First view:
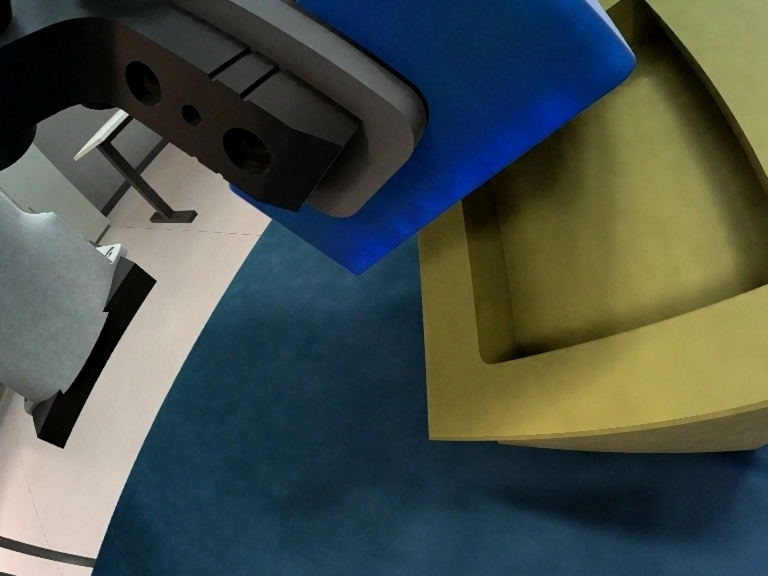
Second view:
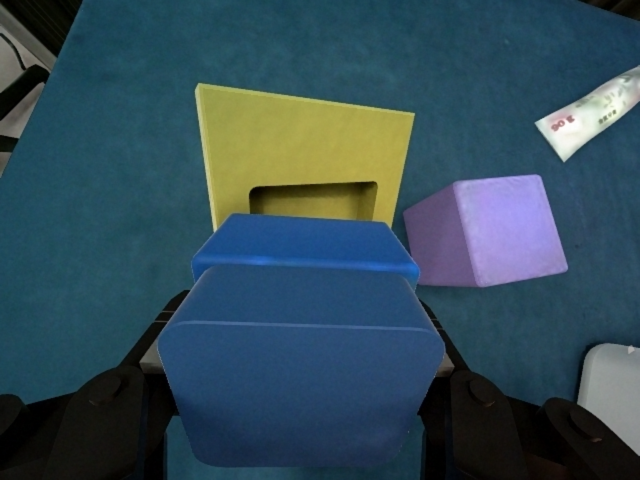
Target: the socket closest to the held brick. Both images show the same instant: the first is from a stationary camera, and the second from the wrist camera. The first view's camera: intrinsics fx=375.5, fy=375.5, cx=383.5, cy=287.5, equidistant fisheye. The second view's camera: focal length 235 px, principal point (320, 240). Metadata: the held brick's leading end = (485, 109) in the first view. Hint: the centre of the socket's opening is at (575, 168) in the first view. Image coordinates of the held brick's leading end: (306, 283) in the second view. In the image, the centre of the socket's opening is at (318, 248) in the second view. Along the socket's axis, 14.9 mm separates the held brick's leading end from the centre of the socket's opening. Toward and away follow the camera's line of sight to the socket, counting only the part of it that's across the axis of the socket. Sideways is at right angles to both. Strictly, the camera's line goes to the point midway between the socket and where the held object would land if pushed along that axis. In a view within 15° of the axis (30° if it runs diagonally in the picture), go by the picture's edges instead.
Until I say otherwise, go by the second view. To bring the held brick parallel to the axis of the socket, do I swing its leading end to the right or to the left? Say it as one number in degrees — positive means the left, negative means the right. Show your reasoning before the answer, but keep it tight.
Leading end at (306, 283)
50 mm back along its center line: (302, 402)
If it were straight, that would be at (381, 380)
The difference has a component of 69.4 px to the left
At about 3.83 px/mm, that's 69.4 / 3.83 = 18.1 mm
Its back end leans asin(18.1 / 50) = 21° that way, so its leading end points to the right
So: 21

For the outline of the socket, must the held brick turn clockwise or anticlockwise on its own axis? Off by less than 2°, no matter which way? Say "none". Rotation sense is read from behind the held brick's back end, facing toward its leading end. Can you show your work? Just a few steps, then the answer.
Across its leading end, its midline runs from (233, 280) to (375, 286)
Matched to the socket, that would run from (233, 280) to (375, 286)
So it's rolled about 0°
So: none

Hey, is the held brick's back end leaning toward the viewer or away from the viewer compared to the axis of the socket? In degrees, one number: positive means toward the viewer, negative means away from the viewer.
15
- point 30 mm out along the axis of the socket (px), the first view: (466, 97)
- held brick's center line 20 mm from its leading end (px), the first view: (407, 46)
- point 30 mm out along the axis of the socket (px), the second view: (352, 280)
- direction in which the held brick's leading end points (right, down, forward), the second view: [-0.03, -0.45, 0.89]
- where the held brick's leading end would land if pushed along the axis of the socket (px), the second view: (293, 267)
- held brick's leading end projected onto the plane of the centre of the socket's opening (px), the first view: (531, 138)

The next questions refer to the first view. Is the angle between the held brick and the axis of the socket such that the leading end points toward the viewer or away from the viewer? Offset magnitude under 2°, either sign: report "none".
toward

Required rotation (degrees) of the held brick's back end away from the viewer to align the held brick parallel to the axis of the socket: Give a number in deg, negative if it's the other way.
-24
